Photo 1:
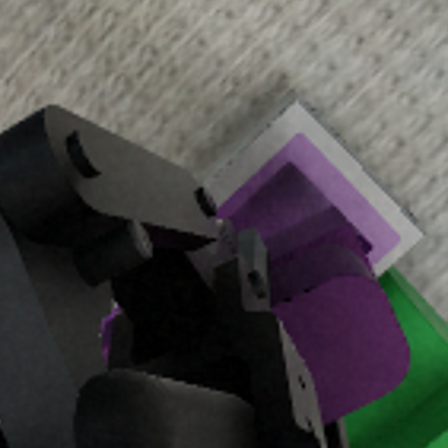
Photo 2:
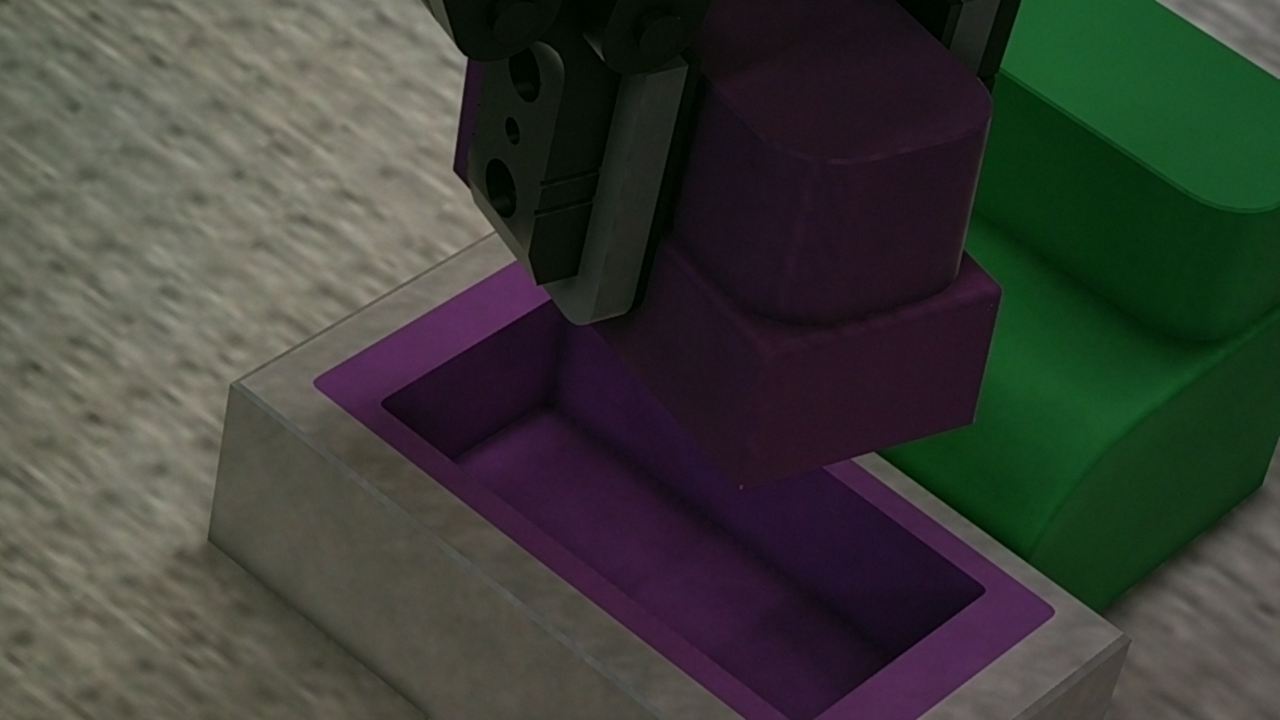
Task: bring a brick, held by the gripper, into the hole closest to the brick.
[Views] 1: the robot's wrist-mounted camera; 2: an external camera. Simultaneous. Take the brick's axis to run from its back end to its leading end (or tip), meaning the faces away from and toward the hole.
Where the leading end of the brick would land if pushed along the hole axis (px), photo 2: [658, 492]
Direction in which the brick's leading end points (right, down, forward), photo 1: [-0.07, -0.34, 0.94]
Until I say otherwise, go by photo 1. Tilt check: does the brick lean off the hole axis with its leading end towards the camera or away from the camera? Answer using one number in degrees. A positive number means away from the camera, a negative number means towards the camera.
2
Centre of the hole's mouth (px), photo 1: [246, 284]
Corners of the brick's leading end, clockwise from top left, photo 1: [102, 323], [335, 203], [387, 312], [164, 422]
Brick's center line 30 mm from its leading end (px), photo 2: [744, 68]
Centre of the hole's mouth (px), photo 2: [681, 496]
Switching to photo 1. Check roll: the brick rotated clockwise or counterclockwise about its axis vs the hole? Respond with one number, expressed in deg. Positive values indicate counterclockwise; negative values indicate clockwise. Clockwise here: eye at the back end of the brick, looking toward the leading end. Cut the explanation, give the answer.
-17
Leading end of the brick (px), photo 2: [706, 291]
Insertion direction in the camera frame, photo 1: [0.01, -0.38, 0.93]
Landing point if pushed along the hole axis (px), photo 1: [247, 274]
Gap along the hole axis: 31.3 mm
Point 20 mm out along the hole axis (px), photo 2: [712, 369]
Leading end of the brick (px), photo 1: [246, 317]
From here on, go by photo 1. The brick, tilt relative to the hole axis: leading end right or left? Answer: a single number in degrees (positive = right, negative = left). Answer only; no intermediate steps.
-4
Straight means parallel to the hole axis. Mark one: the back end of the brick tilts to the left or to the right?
right
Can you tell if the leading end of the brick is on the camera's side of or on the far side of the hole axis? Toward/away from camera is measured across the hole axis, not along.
Camera's side
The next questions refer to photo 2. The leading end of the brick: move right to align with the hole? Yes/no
Yes
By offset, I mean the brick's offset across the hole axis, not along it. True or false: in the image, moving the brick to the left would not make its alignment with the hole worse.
False
